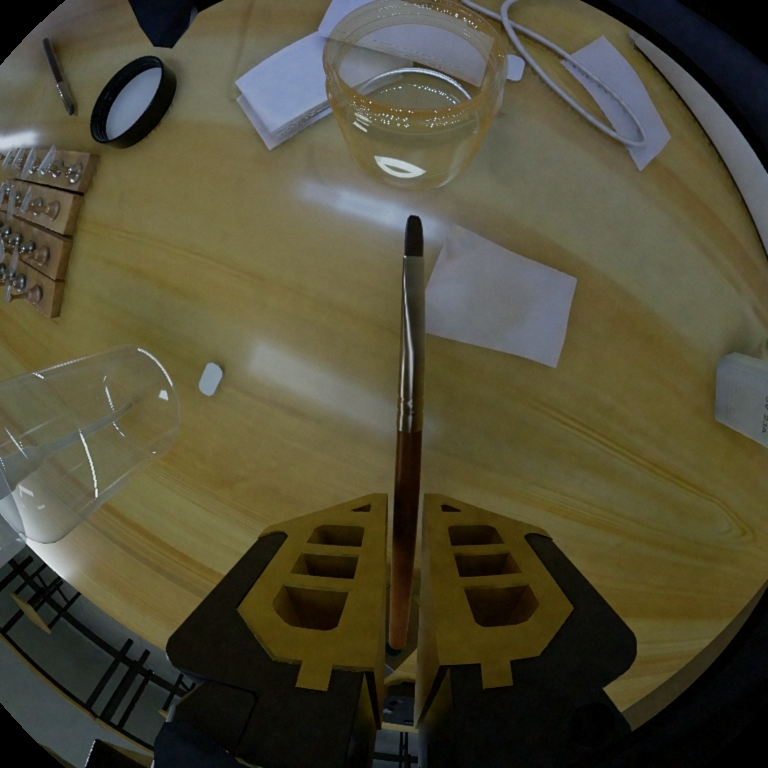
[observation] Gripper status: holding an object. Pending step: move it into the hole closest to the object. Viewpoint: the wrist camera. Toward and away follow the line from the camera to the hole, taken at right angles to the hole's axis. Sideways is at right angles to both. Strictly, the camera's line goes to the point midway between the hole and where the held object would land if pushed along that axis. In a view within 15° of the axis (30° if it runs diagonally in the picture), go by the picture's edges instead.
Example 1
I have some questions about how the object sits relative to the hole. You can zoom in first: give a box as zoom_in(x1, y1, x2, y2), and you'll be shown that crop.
zoom_in(370, 580, 470, 680)
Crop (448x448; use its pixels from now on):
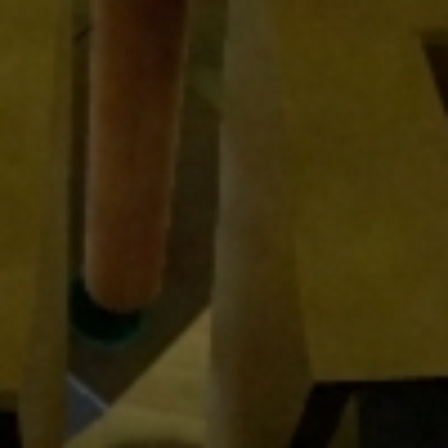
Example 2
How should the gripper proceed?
Tilt the object's back end 17 degrees to the right and 19 degrees further from the camera, pivoting on its leading end. Then slide it straight in.
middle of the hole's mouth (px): [102, 307]
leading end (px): [122, 288]
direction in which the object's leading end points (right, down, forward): [0.00, 0.94, 0.35]
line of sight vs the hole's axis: 39 degrees
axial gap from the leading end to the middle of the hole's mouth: 4.7 mm
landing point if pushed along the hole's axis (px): [100, 308]
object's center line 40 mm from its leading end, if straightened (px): [346, 64]
